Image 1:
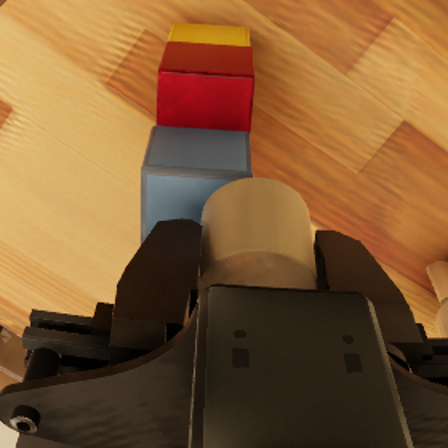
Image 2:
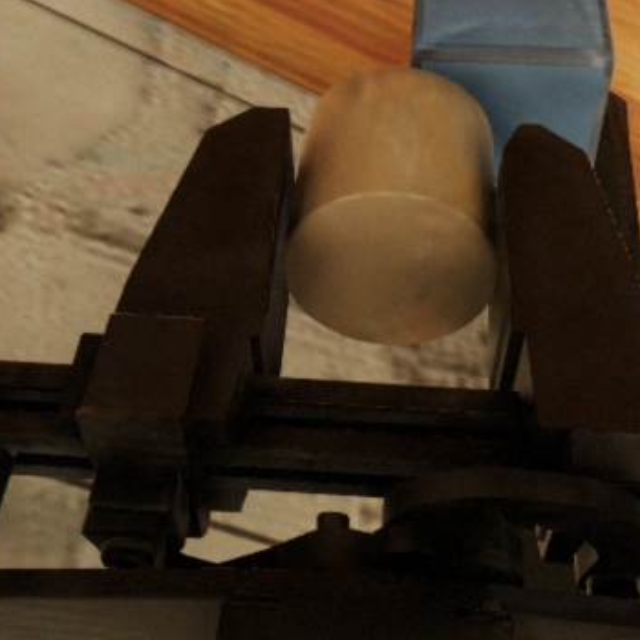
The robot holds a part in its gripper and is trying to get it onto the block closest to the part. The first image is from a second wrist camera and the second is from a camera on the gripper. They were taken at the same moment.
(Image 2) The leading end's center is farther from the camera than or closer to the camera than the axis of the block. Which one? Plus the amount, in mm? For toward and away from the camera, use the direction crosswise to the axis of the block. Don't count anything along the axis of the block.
1.8 mm farther
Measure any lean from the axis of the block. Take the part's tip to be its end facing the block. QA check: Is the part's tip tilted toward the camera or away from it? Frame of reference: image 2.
The tip is tilted 8° away from the camera.
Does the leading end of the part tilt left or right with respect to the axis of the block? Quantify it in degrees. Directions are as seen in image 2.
1° left
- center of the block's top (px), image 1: [194, 218]
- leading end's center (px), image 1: [255, 219]
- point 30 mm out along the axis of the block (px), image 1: [189, 283]
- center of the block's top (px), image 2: [505, 125]
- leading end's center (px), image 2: [398, 141]
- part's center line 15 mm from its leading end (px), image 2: [394, 206]
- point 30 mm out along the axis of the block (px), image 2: [510, 282]
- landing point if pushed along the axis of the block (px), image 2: [399, 130]
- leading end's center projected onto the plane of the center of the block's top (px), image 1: [255, 214]
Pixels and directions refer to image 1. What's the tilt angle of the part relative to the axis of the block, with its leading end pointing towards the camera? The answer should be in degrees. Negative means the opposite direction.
8
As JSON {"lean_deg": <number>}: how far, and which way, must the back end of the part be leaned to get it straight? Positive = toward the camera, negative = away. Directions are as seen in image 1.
{"lean_deg": 8}
